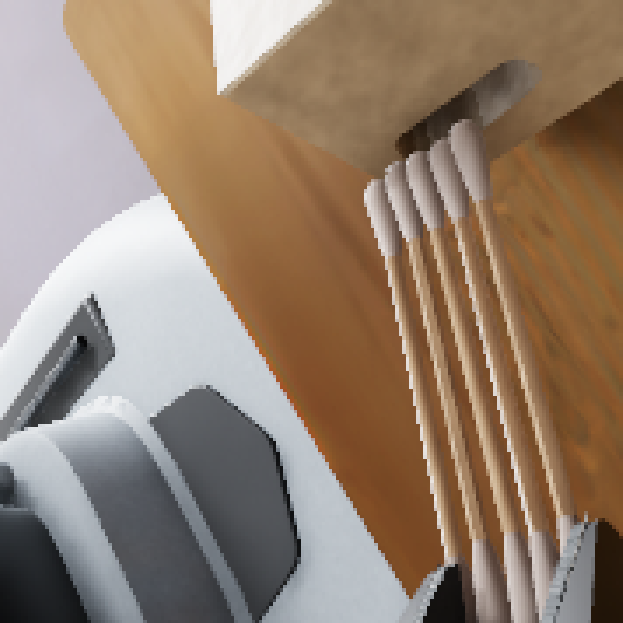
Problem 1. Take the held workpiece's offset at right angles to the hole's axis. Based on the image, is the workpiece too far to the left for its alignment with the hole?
Yes
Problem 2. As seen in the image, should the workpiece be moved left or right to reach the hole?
Right
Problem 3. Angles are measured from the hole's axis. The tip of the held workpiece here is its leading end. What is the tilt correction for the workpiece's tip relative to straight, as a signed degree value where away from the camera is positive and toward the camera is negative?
+4.7°
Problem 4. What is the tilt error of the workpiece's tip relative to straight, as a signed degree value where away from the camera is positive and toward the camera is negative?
-4.7°
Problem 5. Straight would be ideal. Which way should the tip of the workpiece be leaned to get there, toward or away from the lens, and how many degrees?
Away from the lens, 4.7°
